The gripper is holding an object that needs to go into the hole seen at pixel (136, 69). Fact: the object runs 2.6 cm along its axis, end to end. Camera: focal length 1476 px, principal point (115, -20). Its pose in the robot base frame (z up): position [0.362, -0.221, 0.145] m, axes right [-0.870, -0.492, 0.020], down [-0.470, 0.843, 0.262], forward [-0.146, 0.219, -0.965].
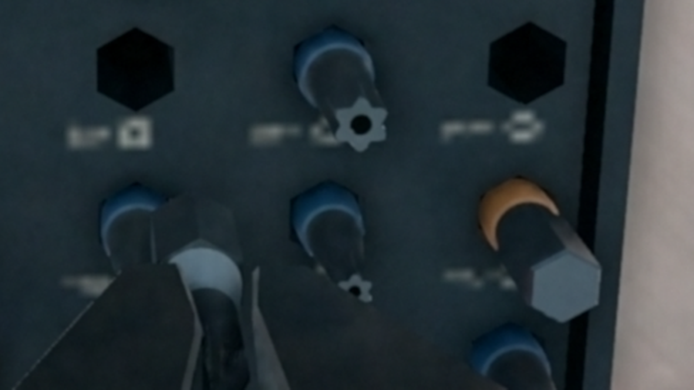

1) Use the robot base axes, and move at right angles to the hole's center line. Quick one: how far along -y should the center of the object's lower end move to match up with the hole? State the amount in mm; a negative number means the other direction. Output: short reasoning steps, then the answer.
Move right ≈ -2.8 mm, along [-0.80, -0.61, 0.00]
Move farther from the camera ≈ -7.3 mm, along [-0.61, 0.80, 0.00]
y: -2.8 × -0.61 + -7.3 × 0.8 = -4.1 mm
Answer: 4.1

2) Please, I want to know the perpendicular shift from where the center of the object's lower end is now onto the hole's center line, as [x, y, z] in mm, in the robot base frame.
[6.6, -4.2, 0.0]

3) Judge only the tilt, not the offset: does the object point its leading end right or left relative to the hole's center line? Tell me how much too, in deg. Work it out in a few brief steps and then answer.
Leading end at (190, 228)
20 mm back along its center line: (211, 358)
If it were straight, that would be at (211, 355)
The difference has a component of 0.0 px right
At about 14.99 px/mm, that's 0.0 / 14.99 = 0.0 mm
Its back end leans asin(0.0 / 20) = 0° that way
Answer: 0 degrees

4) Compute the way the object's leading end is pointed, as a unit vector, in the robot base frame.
[0.01, -0.01, -1.00]

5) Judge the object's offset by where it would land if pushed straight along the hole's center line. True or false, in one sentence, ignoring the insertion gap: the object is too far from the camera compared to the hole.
True, it is too far from the camera.
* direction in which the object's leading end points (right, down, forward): [-0.02, -0.27, 0.96]
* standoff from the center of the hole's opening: 19.2 mm
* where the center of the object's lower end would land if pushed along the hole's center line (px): (176, 140)
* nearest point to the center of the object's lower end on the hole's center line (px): (144, 148)
